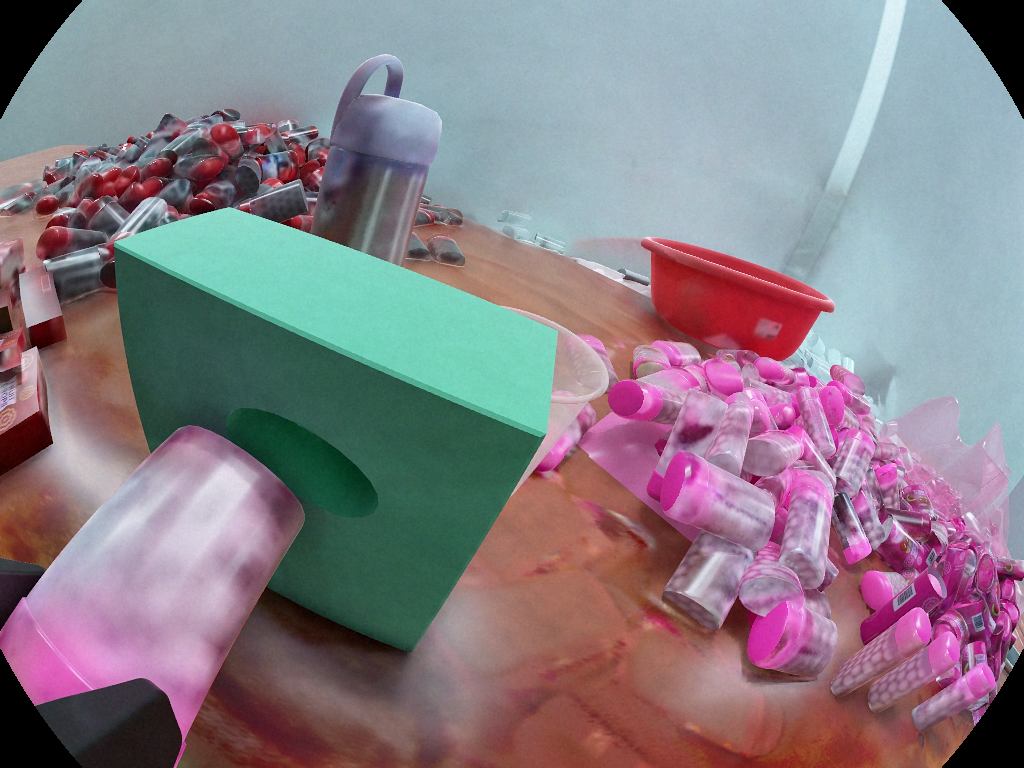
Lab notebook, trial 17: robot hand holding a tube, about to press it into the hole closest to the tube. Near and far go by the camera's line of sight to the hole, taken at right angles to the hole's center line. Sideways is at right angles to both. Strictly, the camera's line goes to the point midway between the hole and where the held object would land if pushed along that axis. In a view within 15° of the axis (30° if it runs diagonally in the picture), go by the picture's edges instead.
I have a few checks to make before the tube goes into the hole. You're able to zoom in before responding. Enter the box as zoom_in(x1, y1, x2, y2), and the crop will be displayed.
zoom_in(50, 328, 490, 768)
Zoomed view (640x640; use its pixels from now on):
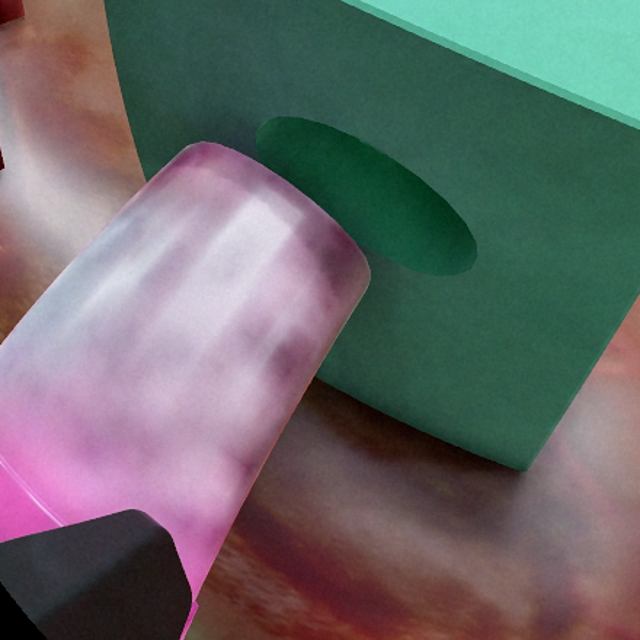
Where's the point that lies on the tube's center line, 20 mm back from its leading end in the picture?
(186, 312)
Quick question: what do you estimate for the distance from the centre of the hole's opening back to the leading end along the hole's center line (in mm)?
5.0 mm
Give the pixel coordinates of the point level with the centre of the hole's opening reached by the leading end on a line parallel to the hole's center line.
(290, 187)
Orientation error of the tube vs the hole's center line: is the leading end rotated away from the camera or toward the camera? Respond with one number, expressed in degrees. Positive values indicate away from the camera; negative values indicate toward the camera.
-2
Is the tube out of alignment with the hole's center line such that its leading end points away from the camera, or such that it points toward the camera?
Toward
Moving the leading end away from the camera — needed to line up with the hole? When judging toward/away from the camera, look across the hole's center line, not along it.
No
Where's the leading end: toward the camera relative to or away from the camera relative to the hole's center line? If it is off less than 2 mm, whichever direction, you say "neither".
Away
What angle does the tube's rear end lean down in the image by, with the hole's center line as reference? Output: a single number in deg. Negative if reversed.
1
